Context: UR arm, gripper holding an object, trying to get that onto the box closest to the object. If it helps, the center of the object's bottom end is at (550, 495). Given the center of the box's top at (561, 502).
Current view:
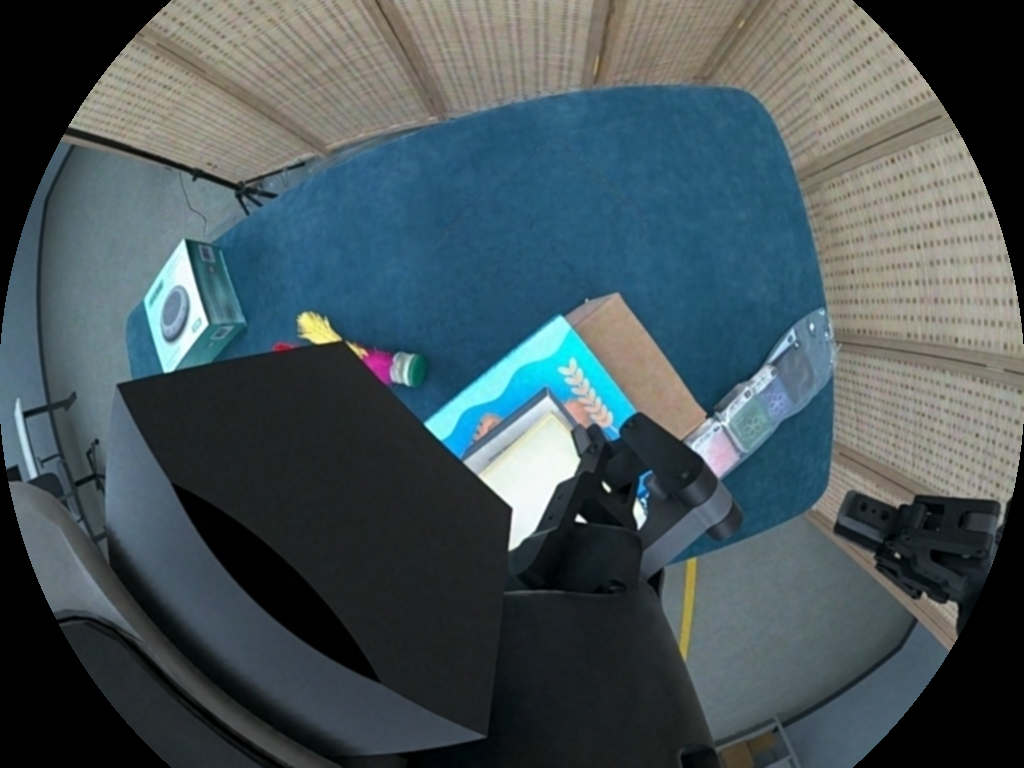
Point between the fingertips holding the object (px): (534, 484)
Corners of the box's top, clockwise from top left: (454, 467), (548, 394), (656, 527), (569, 583)
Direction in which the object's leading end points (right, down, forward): [0.05, -0.18, 0.98]
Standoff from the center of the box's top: 2 mm
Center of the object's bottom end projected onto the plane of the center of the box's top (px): (550, 493)
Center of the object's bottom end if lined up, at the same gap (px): (561, 504)
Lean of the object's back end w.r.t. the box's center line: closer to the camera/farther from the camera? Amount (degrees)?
0°
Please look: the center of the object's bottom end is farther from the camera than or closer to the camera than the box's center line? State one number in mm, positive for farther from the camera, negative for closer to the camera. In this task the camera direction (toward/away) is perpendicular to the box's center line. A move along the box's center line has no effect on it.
-6
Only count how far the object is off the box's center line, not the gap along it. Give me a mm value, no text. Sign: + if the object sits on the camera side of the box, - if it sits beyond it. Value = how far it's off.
6
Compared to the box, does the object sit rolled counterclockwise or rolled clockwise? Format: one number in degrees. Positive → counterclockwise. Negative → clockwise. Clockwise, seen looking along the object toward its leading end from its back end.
5
